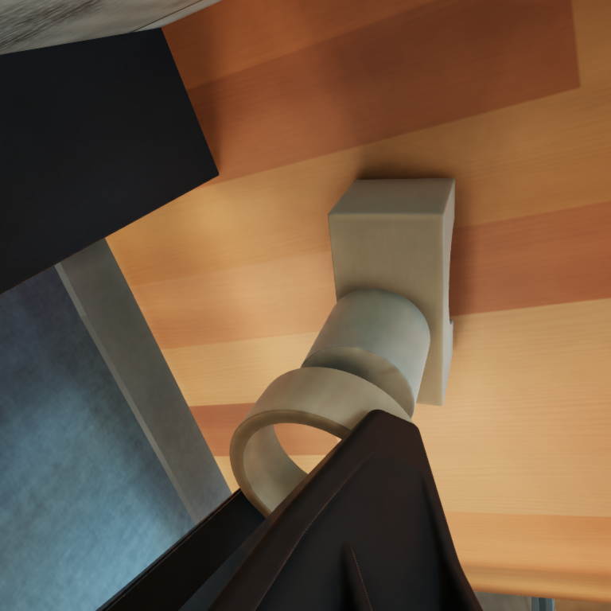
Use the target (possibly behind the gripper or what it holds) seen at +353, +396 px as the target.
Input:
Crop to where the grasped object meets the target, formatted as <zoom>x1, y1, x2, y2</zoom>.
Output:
<zoom>200, 280, 440, 520</zoom>
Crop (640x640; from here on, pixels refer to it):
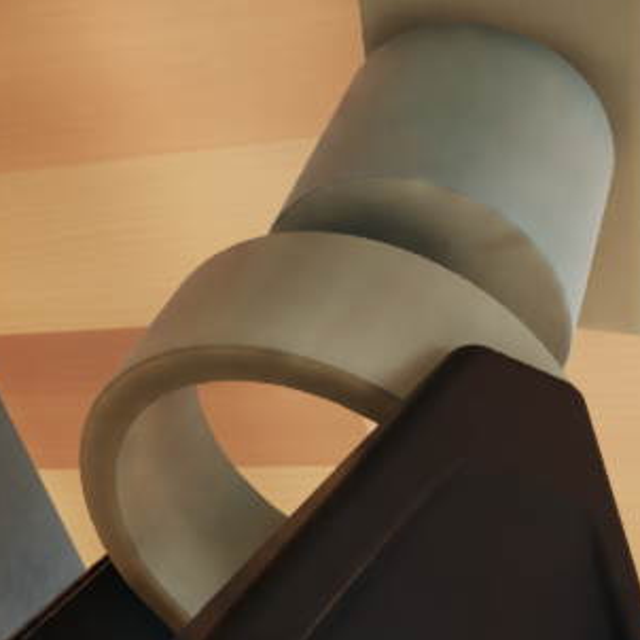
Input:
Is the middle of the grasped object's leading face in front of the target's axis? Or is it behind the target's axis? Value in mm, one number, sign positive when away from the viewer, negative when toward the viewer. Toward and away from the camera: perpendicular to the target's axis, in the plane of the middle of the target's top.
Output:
+5.7
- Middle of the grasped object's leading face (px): (367, 422)
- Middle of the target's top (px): (409, 310)
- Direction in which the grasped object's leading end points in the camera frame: [0.39, -0.48, 0.79]
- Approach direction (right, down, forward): [0.31, -0.50, 0.81]
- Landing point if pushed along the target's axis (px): (393, 354)
